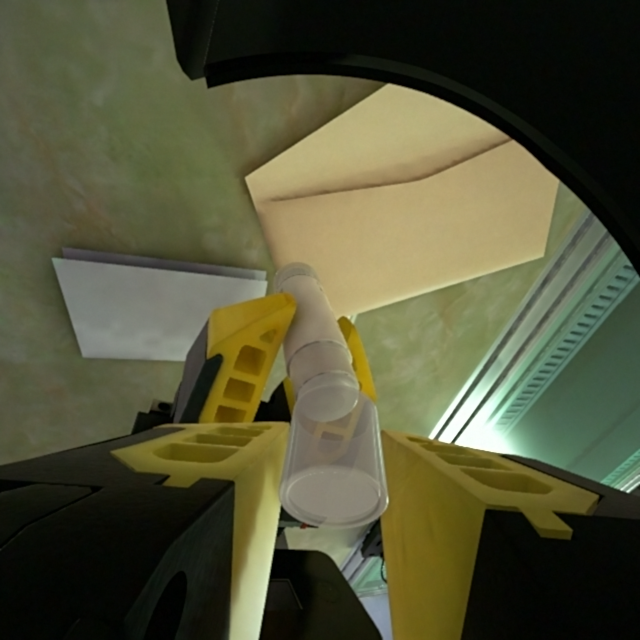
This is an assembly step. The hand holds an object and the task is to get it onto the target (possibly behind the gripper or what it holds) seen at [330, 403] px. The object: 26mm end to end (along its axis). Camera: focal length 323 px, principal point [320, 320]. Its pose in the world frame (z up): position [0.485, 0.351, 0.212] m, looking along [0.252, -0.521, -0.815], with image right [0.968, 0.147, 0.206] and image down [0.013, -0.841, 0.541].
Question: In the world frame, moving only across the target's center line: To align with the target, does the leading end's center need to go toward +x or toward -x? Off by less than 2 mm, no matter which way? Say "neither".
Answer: neither

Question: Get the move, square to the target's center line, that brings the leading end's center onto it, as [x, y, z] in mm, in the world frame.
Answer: [1.1, -3.5, 0.0]

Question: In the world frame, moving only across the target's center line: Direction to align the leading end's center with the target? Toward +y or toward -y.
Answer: -y

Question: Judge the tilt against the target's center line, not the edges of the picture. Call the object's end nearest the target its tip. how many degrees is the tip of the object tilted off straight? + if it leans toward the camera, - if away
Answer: -6°

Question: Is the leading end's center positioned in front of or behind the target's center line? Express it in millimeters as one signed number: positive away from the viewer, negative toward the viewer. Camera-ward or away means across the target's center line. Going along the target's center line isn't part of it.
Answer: -3.6

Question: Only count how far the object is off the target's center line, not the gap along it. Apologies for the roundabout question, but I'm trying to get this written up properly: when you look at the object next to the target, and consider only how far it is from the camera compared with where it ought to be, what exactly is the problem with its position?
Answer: It's too close to the camera

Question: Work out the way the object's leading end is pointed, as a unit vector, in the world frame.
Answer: [0.27, 0.00, -0.96]

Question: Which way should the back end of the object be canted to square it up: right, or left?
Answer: It should be canted right.

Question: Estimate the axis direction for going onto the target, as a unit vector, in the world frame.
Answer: [0.00, 0.00, -1.00]

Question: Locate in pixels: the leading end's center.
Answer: [335, 415]

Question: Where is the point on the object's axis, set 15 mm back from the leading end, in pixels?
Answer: [333, 458]

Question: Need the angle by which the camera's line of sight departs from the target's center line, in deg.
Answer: 50

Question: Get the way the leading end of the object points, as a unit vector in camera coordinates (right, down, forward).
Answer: [0.06, -0.52, 0.85]

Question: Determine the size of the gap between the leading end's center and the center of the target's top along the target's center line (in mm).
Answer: 7.9

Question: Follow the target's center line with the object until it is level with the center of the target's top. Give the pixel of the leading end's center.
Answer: [329, 396]
